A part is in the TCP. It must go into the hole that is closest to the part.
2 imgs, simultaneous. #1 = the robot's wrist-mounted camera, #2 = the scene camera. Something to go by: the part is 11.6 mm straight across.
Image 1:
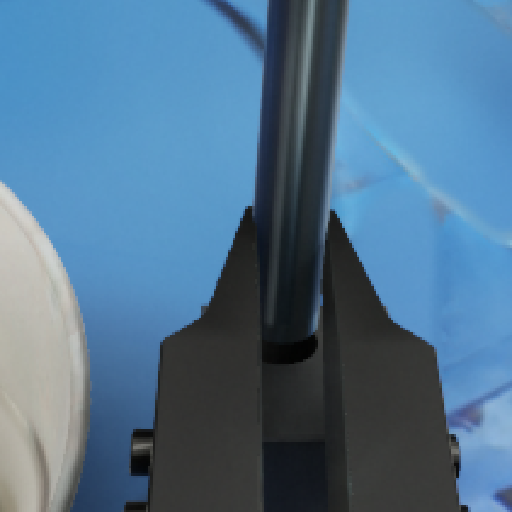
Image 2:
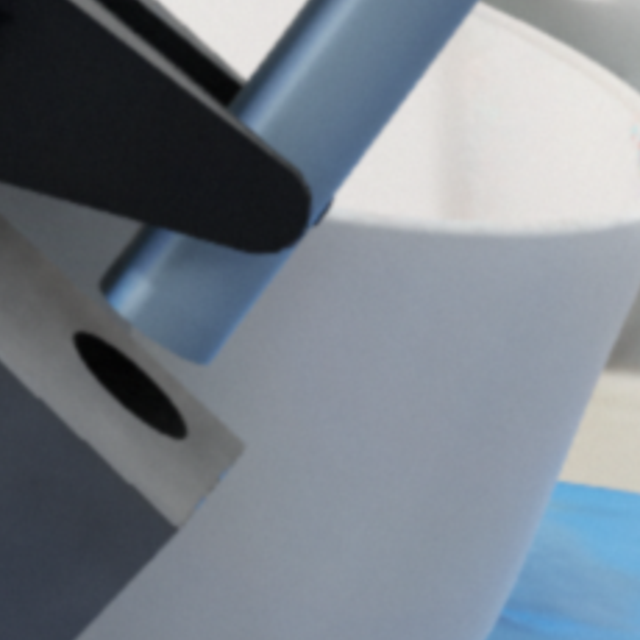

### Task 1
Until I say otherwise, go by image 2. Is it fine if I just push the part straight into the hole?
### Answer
Not yet. Swing the part's back end 6° right, pivoting on its leading end. Move the part 2 mm right. Then push it straight in.
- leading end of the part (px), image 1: [282, 318]
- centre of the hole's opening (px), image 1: [278, 340]
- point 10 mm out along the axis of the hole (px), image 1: [282, 286]
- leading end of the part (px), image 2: [154, 321]
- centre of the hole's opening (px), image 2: [130, 385]
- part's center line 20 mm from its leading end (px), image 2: [294, 134]
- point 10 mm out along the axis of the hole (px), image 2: [209, 301]
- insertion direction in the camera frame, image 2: [-0.65, 0.71, 0.27]
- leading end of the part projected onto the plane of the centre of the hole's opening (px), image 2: [111, 367]
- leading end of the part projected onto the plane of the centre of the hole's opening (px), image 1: [279, 348]
